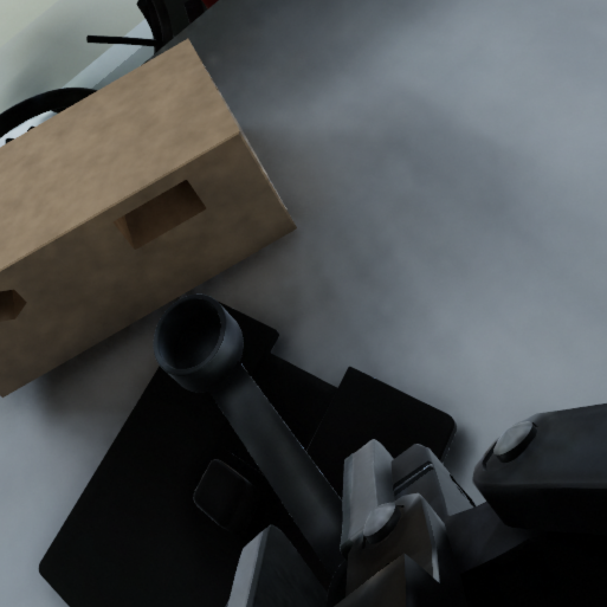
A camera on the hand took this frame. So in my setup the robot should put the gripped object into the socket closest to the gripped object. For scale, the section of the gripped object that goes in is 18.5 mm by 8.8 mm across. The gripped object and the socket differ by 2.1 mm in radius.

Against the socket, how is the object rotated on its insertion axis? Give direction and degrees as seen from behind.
Anticlockwise 4°
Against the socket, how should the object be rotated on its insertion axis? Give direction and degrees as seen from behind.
Clockwise 4°
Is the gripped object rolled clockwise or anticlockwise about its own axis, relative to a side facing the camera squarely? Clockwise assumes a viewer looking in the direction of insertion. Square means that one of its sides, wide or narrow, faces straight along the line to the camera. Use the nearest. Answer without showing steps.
Anticlockwise
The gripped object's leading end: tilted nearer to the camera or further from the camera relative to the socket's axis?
Further
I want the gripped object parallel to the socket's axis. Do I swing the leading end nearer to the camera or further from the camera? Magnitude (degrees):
4° nearer
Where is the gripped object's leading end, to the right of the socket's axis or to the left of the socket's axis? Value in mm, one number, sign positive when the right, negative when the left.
-4
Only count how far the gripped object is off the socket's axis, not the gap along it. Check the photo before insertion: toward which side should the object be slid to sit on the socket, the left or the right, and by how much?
The right, 4 mm
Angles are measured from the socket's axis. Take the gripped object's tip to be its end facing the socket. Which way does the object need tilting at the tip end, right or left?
Right
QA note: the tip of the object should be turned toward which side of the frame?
Right
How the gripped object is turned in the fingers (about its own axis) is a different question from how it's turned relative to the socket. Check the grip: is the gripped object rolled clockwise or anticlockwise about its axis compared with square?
Clockwise
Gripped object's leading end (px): (178, 314)
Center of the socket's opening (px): (160, 215)
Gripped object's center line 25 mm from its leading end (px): (233, 391)
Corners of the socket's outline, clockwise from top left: (112, 222), (186, 179), (206, 208), (134, 250)
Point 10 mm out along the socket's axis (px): (169, 241)
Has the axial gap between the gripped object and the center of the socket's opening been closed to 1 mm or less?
No
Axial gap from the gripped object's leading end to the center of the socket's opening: 32 mm
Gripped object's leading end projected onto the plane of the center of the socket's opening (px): (147, 221)
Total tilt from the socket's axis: 14°
